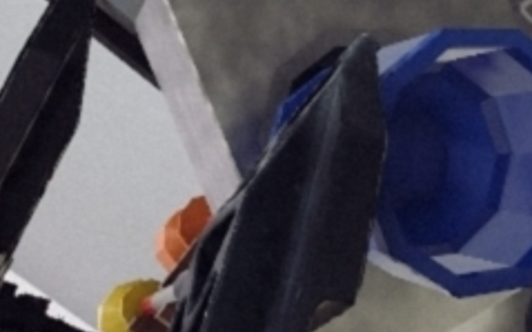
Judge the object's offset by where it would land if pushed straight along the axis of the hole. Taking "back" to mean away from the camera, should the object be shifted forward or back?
back

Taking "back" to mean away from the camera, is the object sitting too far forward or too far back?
too far forward

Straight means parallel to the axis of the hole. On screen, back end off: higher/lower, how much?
Lower, 6°

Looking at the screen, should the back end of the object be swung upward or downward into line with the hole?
upward

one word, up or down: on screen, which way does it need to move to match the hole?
up

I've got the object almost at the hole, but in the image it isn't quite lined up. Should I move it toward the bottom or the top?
top

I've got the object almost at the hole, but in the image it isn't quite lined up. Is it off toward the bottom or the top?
bottom

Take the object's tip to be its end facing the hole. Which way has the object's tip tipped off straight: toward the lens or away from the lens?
Away from the lens, by 2°.
